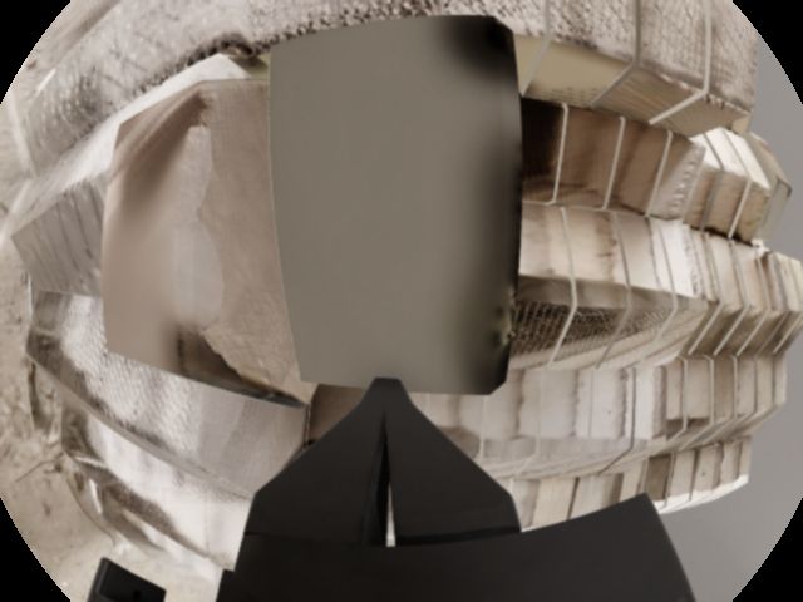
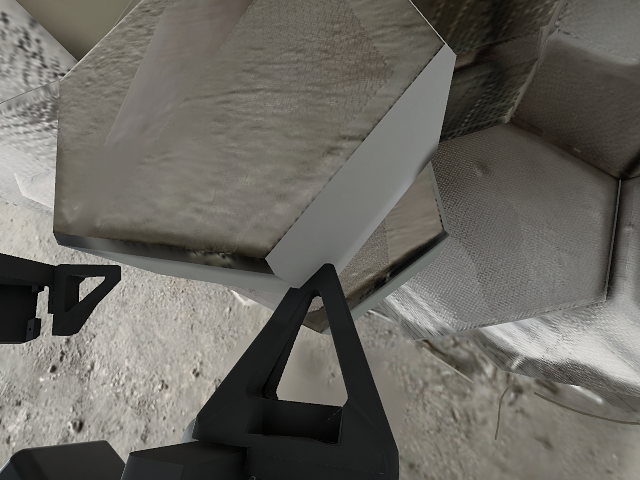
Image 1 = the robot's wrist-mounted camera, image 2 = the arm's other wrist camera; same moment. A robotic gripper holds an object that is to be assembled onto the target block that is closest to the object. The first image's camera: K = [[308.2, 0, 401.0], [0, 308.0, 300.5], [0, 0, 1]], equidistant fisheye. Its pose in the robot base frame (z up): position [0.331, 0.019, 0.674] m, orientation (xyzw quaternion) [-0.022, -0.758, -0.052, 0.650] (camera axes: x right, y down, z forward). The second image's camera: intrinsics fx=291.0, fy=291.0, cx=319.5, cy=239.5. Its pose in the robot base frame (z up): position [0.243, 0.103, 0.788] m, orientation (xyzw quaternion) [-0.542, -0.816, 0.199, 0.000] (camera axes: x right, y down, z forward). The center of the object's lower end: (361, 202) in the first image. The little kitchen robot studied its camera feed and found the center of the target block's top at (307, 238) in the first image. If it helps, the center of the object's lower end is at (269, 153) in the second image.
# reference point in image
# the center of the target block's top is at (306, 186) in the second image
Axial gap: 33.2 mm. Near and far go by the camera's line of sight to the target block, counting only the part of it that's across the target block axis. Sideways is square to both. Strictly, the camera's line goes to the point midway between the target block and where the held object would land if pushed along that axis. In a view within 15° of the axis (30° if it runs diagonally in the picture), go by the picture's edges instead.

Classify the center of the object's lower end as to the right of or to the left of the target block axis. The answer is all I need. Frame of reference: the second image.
left

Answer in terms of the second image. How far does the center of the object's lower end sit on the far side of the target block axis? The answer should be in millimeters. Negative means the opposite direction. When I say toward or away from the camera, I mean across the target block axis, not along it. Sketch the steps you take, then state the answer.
The second image: leading end at (269, 153), target block at (306, 186)
The first image: leading end at (361, 202), target block at (307, 238)
Let g be the gap along the axis, d the offset away from the second image's camera, and s the offset to the right in the second image
s ≈ -11.6 mm
In the second image it looks 33.6 mm out along the axis: 0.55 g + 0.83 d + 0.04 s = 33.6
In the first image it looks 31.7 mm out along the axis: 0.9 g + 0.3 d + 0.32 s = 31.7
Solving: g = 32.9 mm, d = 19.2 mm
Answer: 19.2

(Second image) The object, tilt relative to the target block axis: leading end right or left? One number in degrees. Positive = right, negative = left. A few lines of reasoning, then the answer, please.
Leading end at (269, 153)
50 mm back along its center line: (234, 100)
If it were straight, that would be at (236, 100)
The difference has a component of 2.1 px left
At about 1.75 px/mm, that's 2.1 / 1.75 = 1.2 mm
Its tail end leans asin(1.2 / 50) = 1° that way, so its leading end points right
Answer: 1

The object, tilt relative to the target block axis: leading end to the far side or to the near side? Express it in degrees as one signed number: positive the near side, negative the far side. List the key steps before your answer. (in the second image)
Leading end at (269, 153)
50 mm back along its center line: (234, 100)
If it were straight, that would be at (236, 100)
The difference has a component of 1.0 px to the far side
At about 1.23 px/mm, that's 1.0 / 1.23 = 0.8 mm
Its tail end leans asin(0.8 / 50) = 1° that way, so its leading end points to the near side
Answer: 1
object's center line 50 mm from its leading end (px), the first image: (446, 200)
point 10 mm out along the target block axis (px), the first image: (322, 238)
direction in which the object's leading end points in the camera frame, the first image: [-0.99, -0.02, 0.16]
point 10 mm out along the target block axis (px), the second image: (302, 180)
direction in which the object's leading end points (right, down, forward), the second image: [0.24, 0.33, 0.91]
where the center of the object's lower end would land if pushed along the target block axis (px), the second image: (284, 177)
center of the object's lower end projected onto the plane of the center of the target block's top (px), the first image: (311, 204)

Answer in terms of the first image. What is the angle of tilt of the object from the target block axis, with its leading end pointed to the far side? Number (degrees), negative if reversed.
0

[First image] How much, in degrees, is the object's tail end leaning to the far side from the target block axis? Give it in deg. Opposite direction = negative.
0

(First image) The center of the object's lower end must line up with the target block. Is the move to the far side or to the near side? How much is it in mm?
near side, 5.7 mm

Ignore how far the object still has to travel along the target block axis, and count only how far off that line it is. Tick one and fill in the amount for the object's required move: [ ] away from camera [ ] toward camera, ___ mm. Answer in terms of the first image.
Toward camera, 5.7 mm
